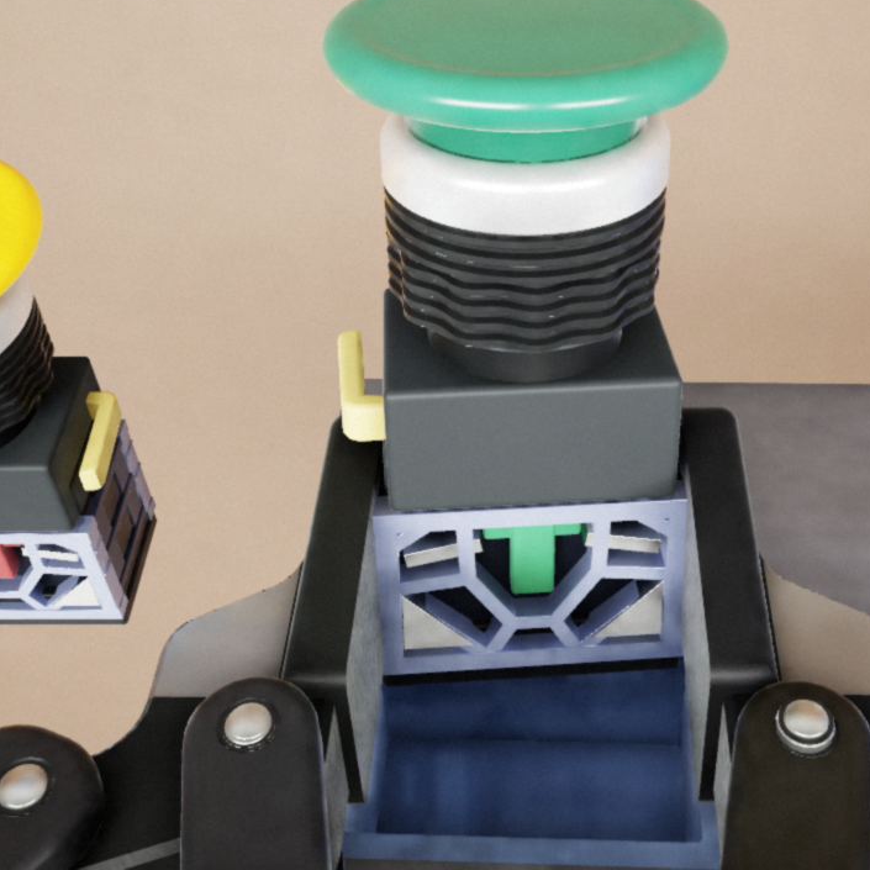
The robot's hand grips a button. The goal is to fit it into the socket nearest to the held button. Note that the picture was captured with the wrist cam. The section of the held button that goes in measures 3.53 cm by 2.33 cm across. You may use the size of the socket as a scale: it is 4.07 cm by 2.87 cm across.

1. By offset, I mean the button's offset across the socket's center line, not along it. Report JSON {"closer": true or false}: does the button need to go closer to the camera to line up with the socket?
{"closer": true}
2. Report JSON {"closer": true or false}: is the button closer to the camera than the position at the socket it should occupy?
{"closer": false}
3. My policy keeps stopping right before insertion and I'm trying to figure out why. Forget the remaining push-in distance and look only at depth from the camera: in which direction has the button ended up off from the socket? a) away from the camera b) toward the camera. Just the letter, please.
a
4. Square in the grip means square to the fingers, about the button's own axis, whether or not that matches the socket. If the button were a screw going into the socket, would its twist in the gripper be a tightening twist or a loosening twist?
It would be a loosening twist of 7 degrees.
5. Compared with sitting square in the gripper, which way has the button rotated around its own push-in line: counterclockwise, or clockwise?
It has rotated counterclockwise, by 7 degrees.
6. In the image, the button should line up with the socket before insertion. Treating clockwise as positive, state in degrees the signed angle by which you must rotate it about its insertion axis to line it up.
+8°
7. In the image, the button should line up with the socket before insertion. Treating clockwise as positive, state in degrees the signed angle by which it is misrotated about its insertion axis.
-8°
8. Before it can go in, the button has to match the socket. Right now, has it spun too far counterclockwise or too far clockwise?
counterclockwise
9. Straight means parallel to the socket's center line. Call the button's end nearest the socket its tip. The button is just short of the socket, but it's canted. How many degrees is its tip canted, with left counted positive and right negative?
+2°
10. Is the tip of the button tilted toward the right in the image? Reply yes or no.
no
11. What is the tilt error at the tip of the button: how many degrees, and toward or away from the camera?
8° toward the camera
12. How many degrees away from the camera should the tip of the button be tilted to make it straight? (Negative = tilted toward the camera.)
8°
